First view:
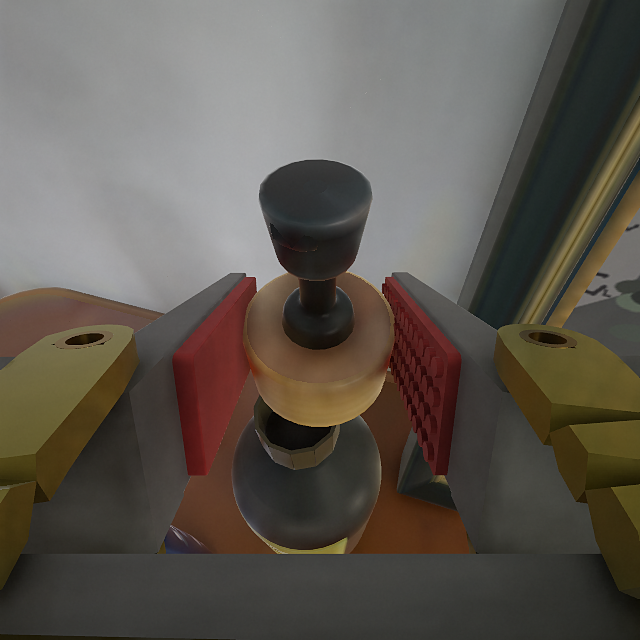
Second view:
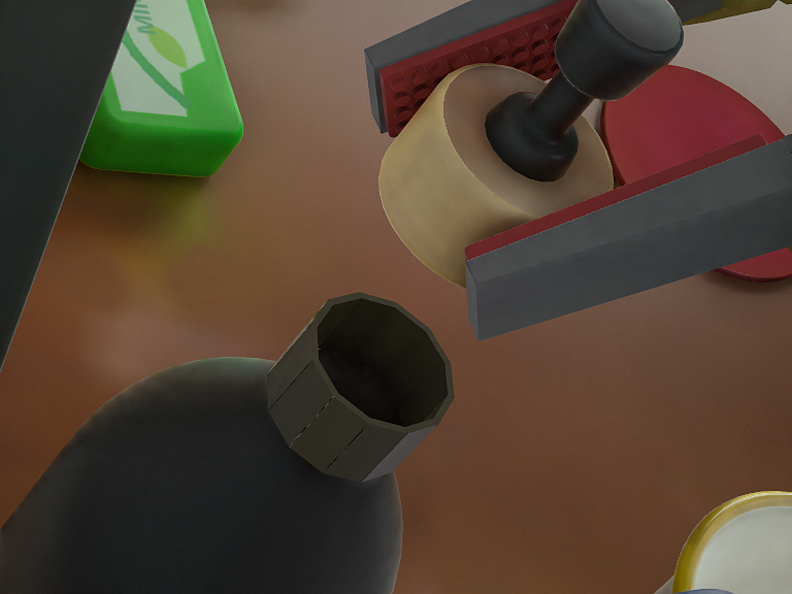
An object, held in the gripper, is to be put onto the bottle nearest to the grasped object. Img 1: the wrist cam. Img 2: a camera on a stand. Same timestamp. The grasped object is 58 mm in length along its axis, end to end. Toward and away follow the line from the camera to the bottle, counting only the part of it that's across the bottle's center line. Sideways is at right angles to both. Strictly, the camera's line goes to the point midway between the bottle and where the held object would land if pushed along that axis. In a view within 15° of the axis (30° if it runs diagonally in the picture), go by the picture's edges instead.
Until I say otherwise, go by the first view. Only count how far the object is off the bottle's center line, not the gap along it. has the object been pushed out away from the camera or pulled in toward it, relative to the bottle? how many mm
pulled in toward the camera, 3.0 mm
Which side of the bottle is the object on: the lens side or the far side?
the lens side
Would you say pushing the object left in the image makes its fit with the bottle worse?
No
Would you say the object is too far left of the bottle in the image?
No
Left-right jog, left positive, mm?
9.1 mm
